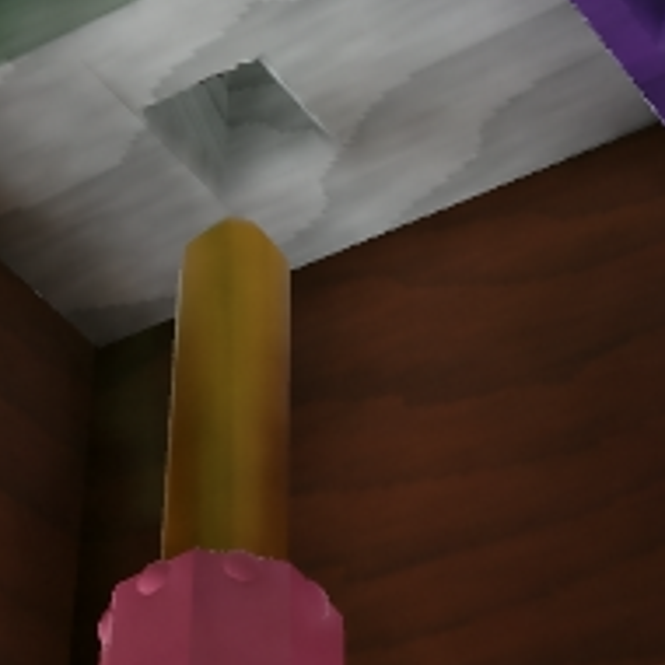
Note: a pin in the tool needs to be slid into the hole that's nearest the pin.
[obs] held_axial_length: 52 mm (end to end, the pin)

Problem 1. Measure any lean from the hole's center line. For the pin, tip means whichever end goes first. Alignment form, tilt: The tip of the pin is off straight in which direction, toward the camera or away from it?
The tip is off straight by 9° away from the camera.
